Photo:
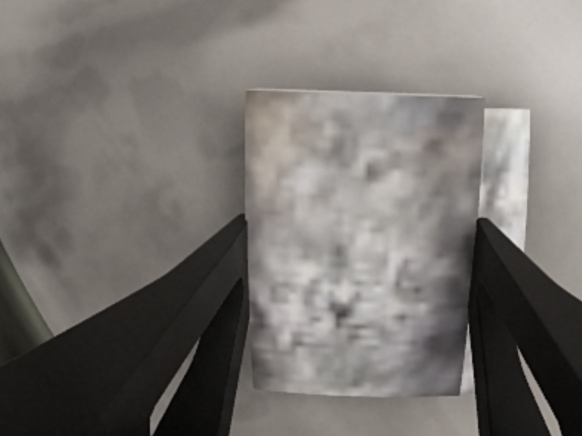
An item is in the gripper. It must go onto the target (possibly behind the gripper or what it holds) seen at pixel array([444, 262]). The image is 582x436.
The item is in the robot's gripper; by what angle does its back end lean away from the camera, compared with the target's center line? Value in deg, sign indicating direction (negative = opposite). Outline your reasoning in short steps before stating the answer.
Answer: Leading end at (360, 243)
10 mm back along its center line: (360, 258)
If it were straight, that would be at (359, 254)
The difference has a component of 3.9 px further from the camera
At about 4.3 px/mm, that's 3.9 / 4.3 = 0.9 mm
Its back end leans asin(0.9 / 10) = 5° that way, so its leading end points nearer to the camera
Answer: +5
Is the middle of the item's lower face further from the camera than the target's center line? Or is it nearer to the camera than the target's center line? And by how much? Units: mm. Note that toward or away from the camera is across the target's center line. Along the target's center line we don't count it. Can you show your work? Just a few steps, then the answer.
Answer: Leading end at (360, 243), target at (444, 262)
Gap along the axis ≈ 7.8 mm
Pushed straight on, it lands at (361, 236)
Its miss has a component of 42.5 px nearer to the camera
Scale that way ≈ 3.7 px/mm
Offset = 42.5 / 3.7 = 11.5 mm
Answer: 11.5 mm nearer
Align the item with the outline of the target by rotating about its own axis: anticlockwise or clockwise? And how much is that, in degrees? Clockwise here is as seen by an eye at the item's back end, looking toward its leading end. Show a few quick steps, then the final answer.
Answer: Across its leading end, its midline runs from (257, 238) to (464, 245)
Matched to the target, that would run from (257, 239) to (464, 244)
So it's rolled about 0°
Answer: 0°
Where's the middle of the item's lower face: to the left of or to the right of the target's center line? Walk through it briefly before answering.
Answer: Leading end at (360, 243), target at (444, 262)
Gap along the axis ≈ 7.8 mm
Pushed straight on, it lands at (361, 236)
Its miss has a component of 75.7 px to the left
Scale that way ≈ 3.91 px/mm
Offset = 75.7 / 3.91 = 19.4 mm
Answer: left
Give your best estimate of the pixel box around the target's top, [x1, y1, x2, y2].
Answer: [358, 104, 531, 394]
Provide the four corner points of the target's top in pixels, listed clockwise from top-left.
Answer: (364, 104), (531, 108), (511, 391), (358, 394)
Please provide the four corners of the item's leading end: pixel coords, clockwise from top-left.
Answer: (258, 88), (473, 95), (452, 370), (262, 363)
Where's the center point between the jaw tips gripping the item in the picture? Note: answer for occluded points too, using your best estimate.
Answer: (361, 238)
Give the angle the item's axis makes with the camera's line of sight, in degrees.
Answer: 19
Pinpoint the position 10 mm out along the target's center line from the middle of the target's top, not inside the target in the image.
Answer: (449, 273)
